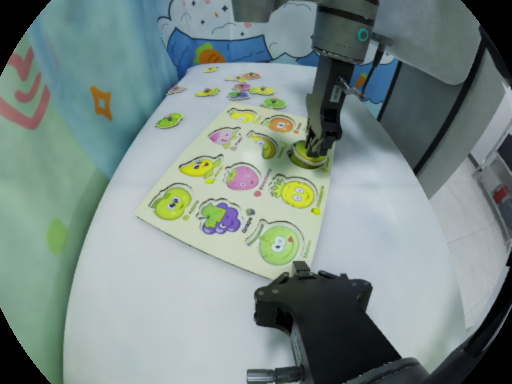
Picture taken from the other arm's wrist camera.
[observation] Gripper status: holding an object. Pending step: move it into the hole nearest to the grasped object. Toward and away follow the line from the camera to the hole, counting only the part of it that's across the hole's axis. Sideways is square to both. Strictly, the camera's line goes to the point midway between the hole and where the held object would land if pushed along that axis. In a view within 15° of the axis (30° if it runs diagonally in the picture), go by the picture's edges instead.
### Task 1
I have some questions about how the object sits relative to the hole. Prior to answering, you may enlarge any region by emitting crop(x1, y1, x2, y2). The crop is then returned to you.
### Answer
crop(260, 120, 360, 220)
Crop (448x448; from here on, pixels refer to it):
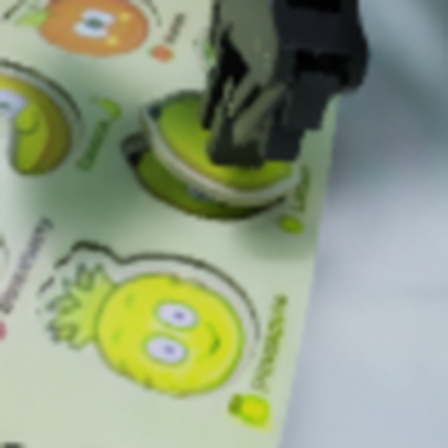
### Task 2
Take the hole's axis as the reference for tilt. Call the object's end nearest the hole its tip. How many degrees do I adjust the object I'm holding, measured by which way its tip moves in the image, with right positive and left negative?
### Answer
10°
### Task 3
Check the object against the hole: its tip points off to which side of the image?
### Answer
Left
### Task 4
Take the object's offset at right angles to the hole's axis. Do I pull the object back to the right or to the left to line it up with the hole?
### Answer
left
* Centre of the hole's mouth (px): (205, 166)
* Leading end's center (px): (219, 149)
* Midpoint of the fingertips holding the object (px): (228, 141)
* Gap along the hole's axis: 8 mm
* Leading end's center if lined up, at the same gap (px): (210, 148)
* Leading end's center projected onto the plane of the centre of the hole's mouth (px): (214, 166)
